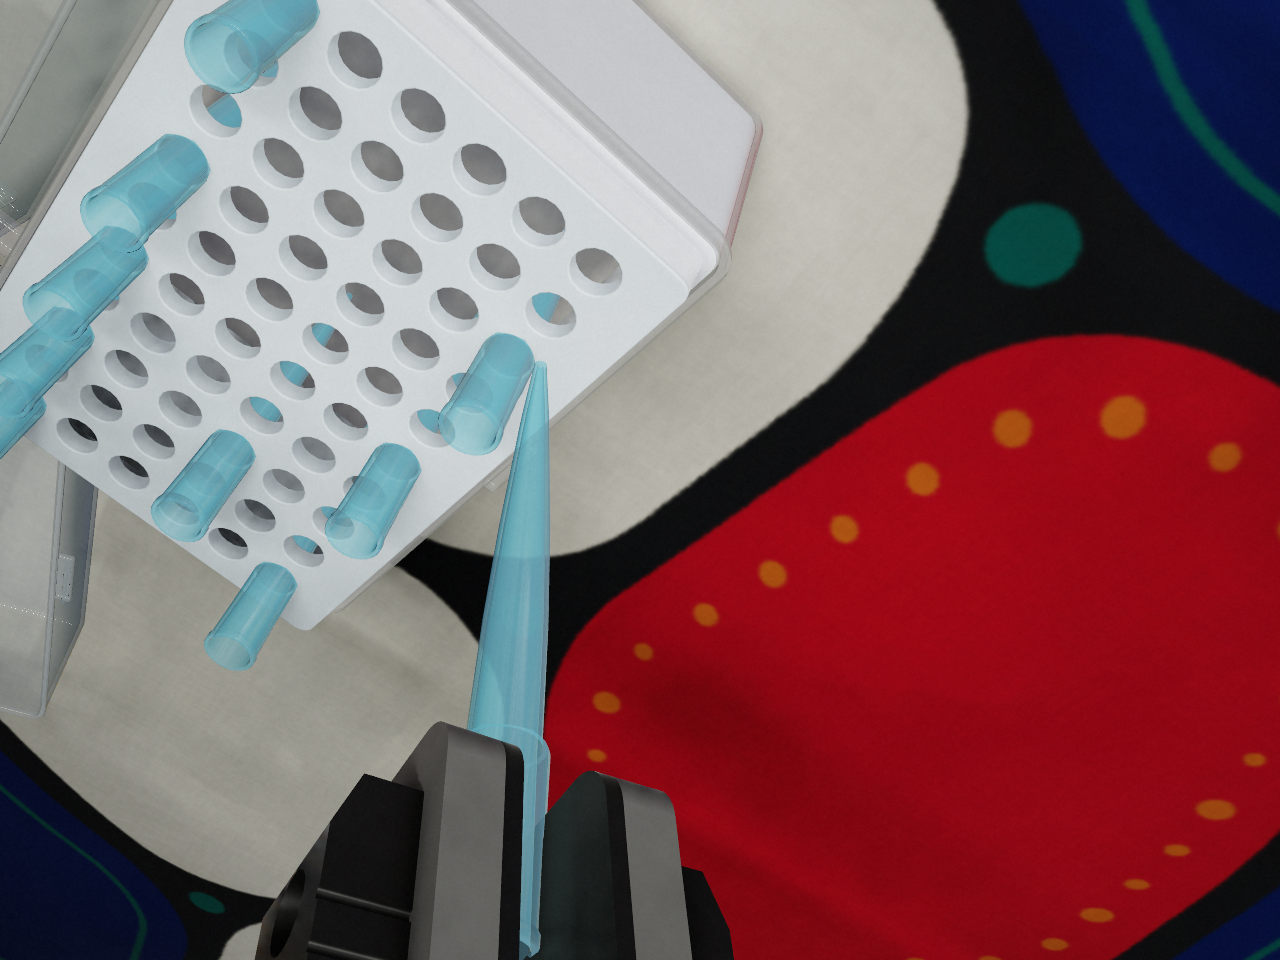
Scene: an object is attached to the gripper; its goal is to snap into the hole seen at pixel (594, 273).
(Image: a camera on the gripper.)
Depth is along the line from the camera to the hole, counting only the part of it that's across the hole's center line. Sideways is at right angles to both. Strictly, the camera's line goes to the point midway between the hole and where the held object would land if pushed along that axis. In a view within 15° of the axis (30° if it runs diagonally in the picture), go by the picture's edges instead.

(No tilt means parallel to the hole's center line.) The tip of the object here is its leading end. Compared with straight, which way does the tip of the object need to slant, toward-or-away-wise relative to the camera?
Away from the camera
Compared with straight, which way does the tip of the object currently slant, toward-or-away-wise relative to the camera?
Toward the camera
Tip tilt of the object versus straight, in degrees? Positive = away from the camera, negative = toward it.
-3.6°
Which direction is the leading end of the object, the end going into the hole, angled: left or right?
left
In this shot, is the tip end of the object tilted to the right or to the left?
It's tilted to the left.
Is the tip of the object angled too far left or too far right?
Too far left
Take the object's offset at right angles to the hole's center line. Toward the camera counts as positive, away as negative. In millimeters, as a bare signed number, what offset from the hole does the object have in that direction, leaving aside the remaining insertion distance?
4.7
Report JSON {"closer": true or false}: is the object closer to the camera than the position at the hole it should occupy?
{"closer": true}
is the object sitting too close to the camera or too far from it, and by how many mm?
too close to the camera, 4.7 mm
